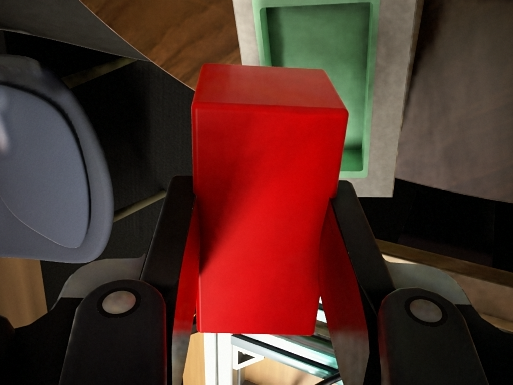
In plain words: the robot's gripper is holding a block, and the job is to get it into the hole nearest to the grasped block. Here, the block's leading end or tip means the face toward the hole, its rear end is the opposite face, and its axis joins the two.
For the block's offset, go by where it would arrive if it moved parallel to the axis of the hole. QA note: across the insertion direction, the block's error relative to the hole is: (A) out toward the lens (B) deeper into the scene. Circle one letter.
B
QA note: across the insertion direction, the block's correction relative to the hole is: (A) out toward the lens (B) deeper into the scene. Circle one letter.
A
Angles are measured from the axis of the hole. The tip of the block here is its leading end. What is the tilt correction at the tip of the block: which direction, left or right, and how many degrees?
Right, 7.6°
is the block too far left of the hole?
yes
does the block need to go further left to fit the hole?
no
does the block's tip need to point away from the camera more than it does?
no
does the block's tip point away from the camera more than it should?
yes
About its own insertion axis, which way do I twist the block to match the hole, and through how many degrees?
Counterclockwise, through 8.6 degrees.
